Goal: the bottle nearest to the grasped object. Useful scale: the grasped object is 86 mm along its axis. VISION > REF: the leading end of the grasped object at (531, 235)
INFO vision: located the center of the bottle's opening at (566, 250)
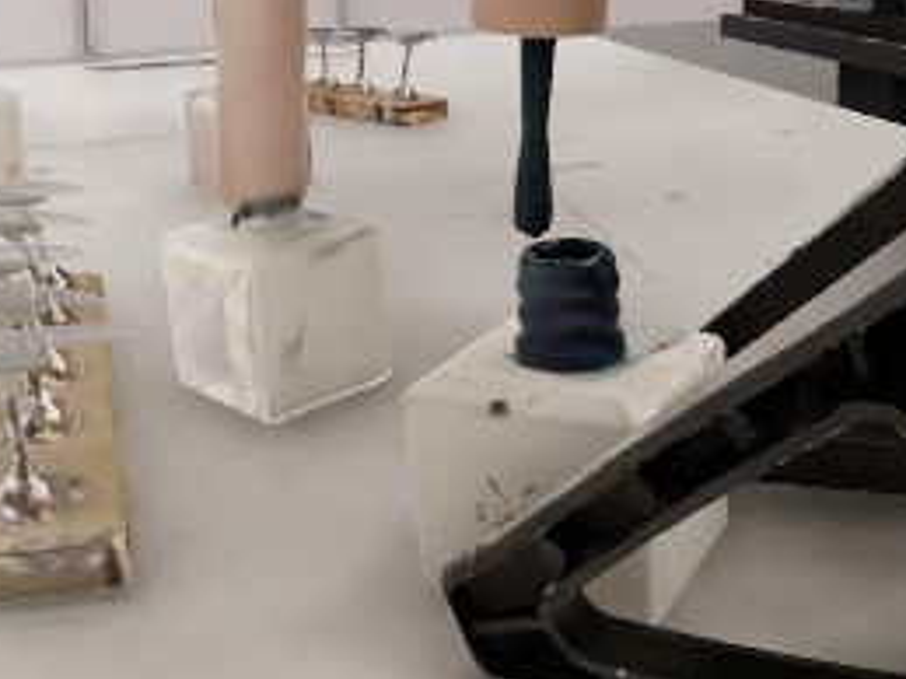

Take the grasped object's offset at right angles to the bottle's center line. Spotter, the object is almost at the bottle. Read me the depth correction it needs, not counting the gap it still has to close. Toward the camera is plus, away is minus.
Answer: +2 mm

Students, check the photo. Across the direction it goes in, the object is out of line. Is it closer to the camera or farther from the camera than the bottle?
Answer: Farther

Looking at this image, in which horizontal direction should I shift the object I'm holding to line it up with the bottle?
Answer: To the right.

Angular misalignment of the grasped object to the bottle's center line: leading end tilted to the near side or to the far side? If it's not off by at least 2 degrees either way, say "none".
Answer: far side

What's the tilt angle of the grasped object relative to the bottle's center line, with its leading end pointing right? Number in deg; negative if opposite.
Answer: -3

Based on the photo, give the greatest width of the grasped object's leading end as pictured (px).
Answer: 37 px

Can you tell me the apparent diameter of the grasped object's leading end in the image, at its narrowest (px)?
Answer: 13 px

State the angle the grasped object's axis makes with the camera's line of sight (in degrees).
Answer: 70 degrees

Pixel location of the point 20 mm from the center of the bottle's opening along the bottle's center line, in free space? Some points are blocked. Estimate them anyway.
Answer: (560, 78)

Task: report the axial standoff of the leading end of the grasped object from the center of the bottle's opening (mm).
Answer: 1 mm

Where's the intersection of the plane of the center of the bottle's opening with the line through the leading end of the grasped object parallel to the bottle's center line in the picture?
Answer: (532, 245)

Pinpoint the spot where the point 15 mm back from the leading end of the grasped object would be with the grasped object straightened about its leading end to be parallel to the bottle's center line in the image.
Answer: (527, 108)
